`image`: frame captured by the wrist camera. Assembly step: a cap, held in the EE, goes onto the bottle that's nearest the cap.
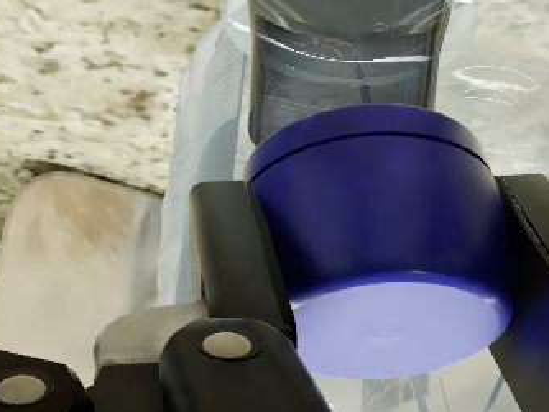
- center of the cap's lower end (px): (361,168)
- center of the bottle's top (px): (338,133)
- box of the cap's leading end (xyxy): [240, 99, 485, 227]
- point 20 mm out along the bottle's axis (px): (329,280)
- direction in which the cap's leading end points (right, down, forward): [0.00, -0.81, 0.58]
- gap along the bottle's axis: 5 mm
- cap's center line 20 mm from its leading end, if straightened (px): (352,320)
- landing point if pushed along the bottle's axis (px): (363,133)

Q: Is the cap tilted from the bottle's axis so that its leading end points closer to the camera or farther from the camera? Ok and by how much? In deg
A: farther, 1 deg

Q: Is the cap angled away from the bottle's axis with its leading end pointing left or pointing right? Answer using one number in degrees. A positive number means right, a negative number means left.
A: -9

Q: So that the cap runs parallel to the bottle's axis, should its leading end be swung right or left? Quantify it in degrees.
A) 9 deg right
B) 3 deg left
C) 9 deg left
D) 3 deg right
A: A

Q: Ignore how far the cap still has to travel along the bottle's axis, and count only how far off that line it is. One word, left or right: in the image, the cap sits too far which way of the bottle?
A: right

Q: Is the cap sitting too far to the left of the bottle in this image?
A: No
